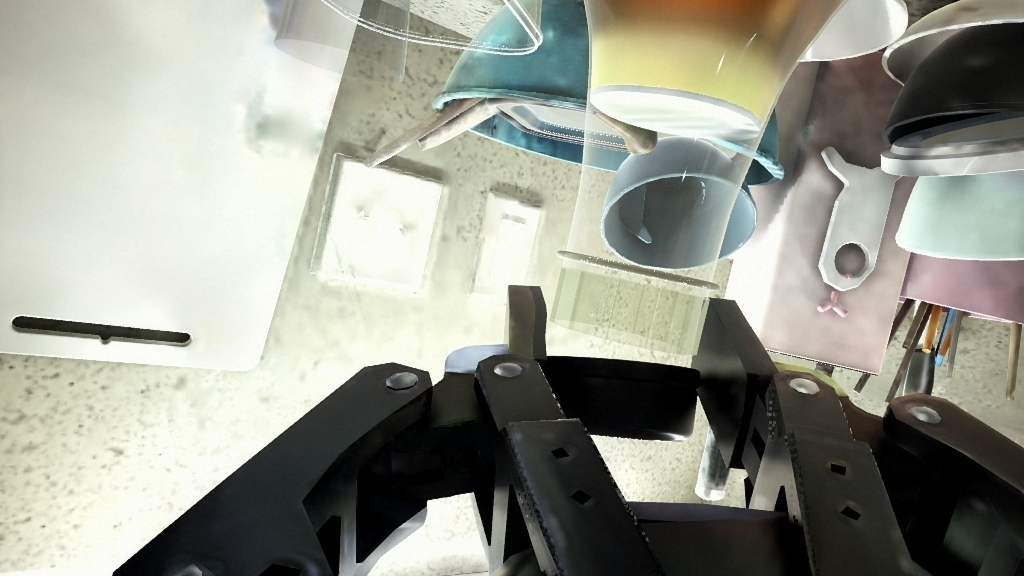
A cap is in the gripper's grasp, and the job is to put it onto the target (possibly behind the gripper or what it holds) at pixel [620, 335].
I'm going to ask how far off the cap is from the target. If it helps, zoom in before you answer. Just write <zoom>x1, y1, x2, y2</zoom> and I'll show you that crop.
<zoom>510, 240, 810, 540</zoom>
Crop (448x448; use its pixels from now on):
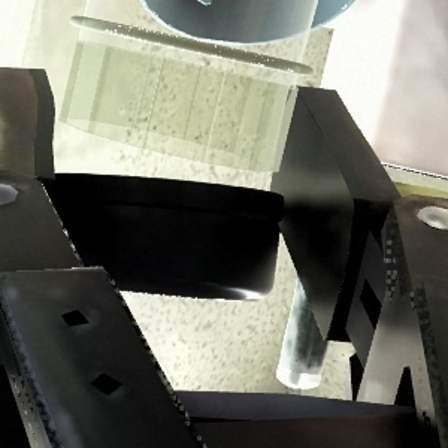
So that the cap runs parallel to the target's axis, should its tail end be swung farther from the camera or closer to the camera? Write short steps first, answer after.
Leading end at (154, 186)
10 mm back along its center line: (150, 250)
If it were straight, that would be at (140, 248)
The difference has a component of 2.2 px closer to the camera
At about 1.17 px/mm, that's 2.2 / 1.17 = 1.9 mm
Its tail end leans asin(1.9 / 10) = 11° that way, so its leading end points farther from the camera
Answer: Farther
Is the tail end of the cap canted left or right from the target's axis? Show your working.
Leading end at (154, 186)
10 mm back along its center line: (150, 250)
If it were straight, that would be at (140, 248)
The difference has a component of 10.3 px right
At about 6.51 px/mm, that's 10.3 / 6.51 = 1.6 mm
Its tail end leans asin(1.6 / 10) = 9° that way, so its leading end points left
Answer: Right
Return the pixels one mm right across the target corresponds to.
6.5
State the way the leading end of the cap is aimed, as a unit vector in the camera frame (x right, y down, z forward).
[0.09, -0.98, 0.16]
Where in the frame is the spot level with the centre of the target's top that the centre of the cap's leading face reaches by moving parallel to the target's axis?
(164, 143)
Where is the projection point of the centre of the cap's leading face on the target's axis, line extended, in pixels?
(154, 185)
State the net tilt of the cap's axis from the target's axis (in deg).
14°
